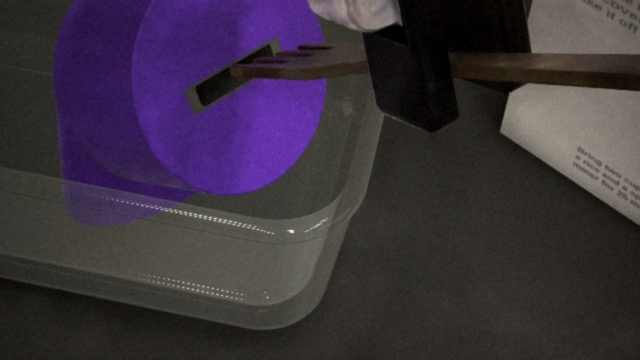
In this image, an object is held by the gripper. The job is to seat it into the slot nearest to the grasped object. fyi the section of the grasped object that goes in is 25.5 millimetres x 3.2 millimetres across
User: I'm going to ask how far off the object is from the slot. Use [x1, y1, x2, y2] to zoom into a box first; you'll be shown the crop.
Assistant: [120, 0, 440, 320]
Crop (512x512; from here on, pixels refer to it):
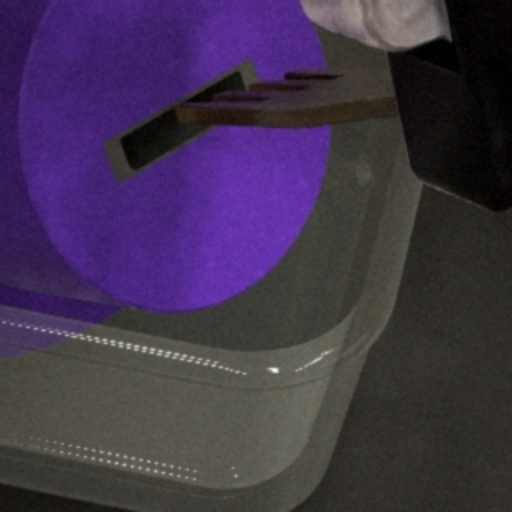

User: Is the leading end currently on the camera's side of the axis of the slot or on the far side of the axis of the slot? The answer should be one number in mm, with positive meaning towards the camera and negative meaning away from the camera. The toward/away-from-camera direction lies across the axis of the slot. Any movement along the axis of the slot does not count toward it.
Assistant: +1.9

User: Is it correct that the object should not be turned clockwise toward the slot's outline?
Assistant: Yes

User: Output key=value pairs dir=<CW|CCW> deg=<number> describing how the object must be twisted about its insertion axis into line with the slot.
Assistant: dir=CCW deg=10

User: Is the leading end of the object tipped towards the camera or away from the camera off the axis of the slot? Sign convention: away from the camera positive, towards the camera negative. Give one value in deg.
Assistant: +11

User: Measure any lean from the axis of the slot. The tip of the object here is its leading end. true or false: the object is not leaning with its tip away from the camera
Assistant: false

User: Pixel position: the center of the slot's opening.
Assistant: (186, 120)

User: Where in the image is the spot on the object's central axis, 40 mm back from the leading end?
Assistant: (357, 99)

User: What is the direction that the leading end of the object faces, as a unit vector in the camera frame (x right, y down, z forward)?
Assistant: [-0.49, -0.09, 0.87]

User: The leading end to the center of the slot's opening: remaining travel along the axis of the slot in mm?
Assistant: 17.1 mm

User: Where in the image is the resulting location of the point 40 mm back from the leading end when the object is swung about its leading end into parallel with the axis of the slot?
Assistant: (397, 101)

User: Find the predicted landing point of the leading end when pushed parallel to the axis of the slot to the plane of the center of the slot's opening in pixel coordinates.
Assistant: (179, 93)

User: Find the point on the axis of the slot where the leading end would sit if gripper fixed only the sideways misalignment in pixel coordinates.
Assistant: (246, 123)
